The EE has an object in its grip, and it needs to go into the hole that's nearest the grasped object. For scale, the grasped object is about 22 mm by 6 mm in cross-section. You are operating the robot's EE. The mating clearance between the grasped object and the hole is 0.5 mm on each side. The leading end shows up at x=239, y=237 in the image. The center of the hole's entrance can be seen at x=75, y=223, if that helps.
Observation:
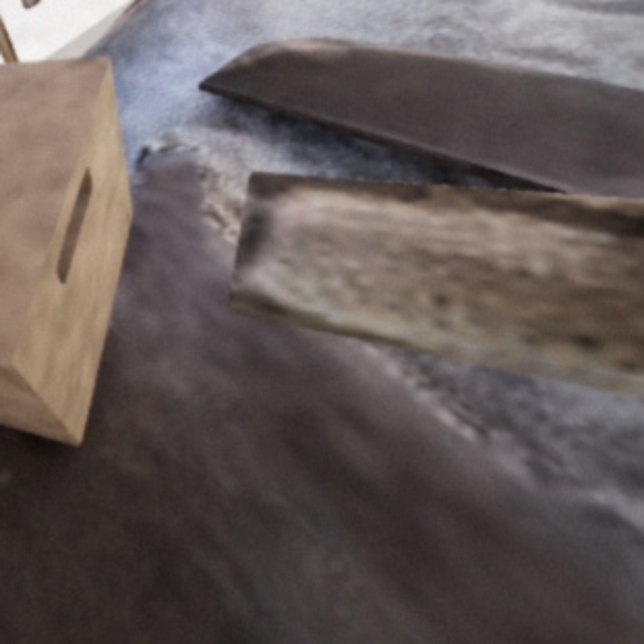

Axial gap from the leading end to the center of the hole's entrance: 26.1 mm
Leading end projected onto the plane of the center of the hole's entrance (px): x=67, y=222
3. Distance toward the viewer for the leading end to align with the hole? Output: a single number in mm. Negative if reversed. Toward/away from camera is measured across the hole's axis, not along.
-4.9
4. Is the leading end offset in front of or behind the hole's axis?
In front
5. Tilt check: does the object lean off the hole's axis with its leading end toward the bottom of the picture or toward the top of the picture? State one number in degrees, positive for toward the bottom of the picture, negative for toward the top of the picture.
-3
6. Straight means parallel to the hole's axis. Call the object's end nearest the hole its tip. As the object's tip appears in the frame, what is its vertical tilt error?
Tip tilted up
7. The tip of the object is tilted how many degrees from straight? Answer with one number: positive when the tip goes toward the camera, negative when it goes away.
-3°
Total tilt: 4°
